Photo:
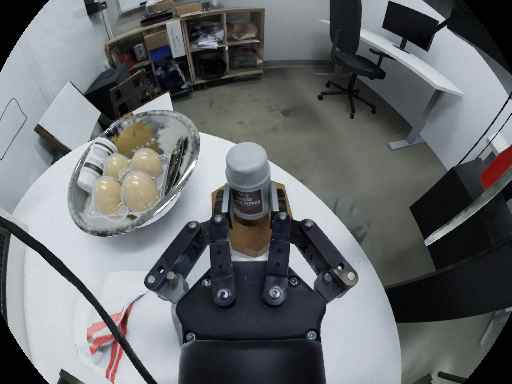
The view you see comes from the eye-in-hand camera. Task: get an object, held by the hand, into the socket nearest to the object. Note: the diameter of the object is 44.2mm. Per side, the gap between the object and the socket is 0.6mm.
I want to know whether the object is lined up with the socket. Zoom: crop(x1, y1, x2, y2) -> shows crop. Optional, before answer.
crop(200, 120, 330, 250)
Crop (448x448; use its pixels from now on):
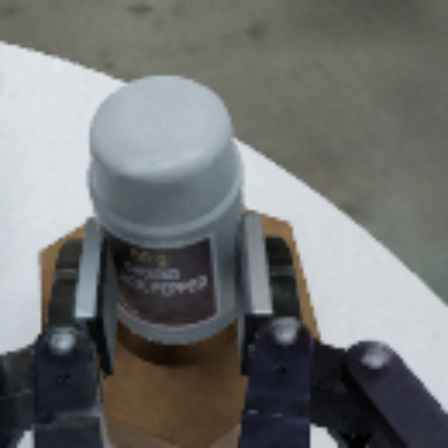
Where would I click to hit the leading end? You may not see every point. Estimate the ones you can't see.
(178, 278)
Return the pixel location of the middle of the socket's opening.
(176, 301)
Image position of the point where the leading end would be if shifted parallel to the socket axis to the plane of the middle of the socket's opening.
(178, 300)
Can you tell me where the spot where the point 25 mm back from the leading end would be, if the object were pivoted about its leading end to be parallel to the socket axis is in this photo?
(178, 232)
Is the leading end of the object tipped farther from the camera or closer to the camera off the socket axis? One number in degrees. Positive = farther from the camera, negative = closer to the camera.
-1
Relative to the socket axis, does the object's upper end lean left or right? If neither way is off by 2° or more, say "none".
Left
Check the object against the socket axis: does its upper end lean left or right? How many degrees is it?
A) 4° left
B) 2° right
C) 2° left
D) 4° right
A
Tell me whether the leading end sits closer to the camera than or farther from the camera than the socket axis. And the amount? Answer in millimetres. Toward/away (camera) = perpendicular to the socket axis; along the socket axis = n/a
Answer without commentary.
0.2 mm farther
